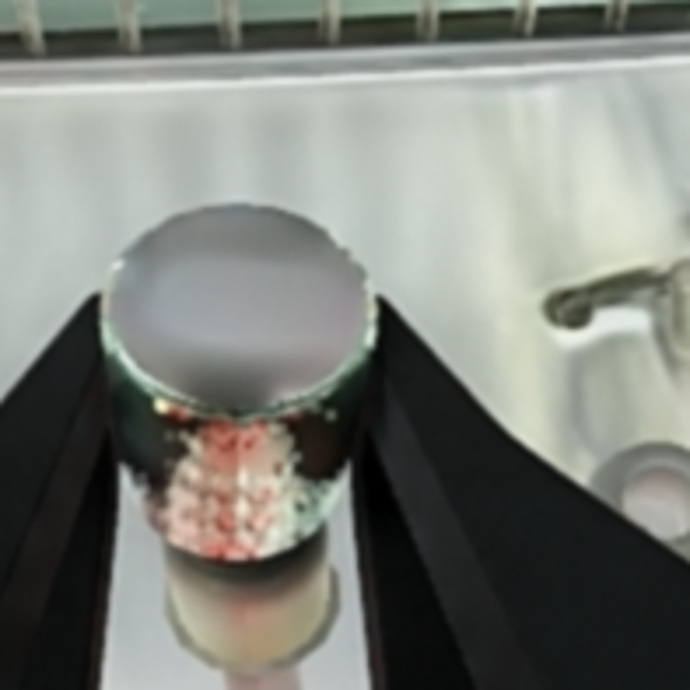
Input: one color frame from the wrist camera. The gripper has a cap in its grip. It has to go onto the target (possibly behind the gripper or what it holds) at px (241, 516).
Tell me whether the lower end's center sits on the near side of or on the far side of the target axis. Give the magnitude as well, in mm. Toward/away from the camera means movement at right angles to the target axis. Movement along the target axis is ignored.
Far side, 4.8 mm
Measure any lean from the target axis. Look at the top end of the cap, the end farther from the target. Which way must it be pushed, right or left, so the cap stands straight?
Left
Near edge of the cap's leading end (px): [246, 559]
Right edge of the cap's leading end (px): [343, 450]
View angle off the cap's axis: 28°
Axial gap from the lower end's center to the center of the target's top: 5.6 mm
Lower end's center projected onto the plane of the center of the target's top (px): [237, 482]
